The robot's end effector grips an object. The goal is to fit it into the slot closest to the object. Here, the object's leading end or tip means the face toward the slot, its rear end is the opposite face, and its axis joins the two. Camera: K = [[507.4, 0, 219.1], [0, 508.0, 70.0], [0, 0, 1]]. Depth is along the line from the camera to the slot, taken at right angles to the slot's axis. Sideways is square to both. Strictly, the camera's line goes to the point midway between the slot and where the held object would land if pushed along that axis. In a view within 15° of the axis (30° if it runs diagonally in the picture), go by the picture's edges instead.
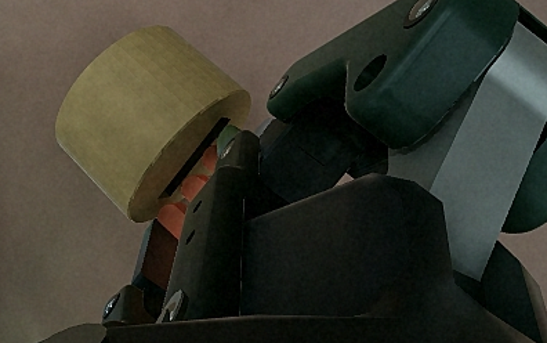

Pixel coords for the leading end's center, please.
[187, 178]
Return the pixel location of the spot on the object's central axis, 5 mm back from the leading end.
[198, 189]
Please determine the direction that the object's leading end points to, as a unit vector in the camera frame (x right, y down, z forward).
[-0.72, -0.59, 0.36]
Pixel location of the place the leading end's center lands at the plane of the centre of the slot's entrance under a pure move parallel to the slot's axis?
[181, 173]
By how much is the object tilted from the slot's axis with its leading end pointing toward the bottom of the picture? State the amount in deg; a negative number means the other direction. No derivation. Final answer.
0
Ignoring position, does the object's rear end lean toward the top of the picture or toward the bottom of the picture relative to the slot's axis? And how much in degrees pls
0 deg
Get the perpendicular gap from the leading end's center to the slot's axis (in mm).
6.4 mm
